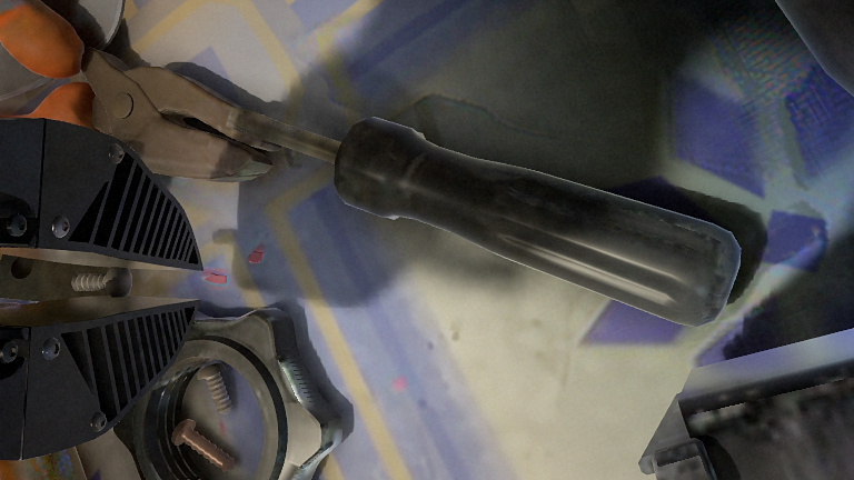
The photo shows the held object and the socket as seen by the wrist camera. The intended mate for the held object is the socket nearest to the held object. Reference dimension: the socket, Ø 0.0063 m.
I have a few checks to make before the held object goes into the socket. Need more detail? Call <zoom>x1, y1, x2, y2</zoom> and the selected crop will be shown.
<zoom>0, 180, 200, 380</zoom>
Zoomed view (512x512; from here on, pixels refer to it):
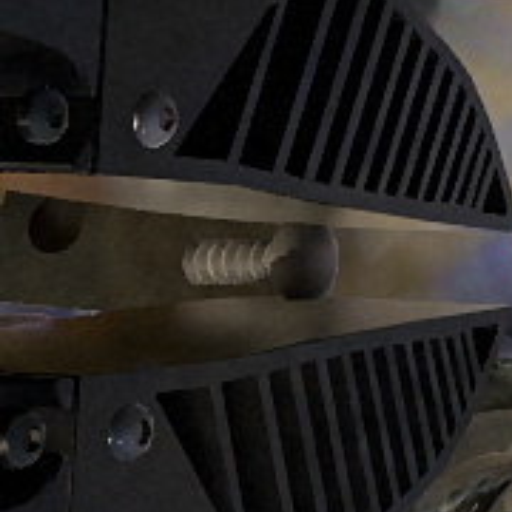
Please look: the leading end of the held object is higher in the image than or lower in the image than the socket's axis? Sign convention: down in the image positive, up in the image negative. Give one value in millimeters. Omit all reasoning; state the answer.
-0.1
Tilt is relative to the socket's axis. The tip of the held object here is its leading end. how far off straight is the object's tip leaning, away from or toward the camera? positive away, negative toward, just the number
-4°
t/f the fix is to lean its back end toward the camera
true
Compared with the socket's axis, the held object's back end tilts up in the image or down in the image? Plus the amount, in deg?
up, 15°
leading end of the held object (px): (182, 262)
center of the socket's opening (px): (56, 224)
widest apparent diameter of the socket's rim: 63 px
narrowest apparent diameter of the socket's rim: 50 px
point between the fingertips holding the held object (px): (383, 263)
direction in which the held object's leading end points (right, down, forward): [-0.97, 0.03, 0.26]
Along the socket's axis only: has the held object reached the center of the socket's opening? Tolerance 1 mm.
no
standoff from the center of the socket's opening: 19.2 mm
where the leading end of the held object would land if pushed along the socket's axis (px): (49, 220)
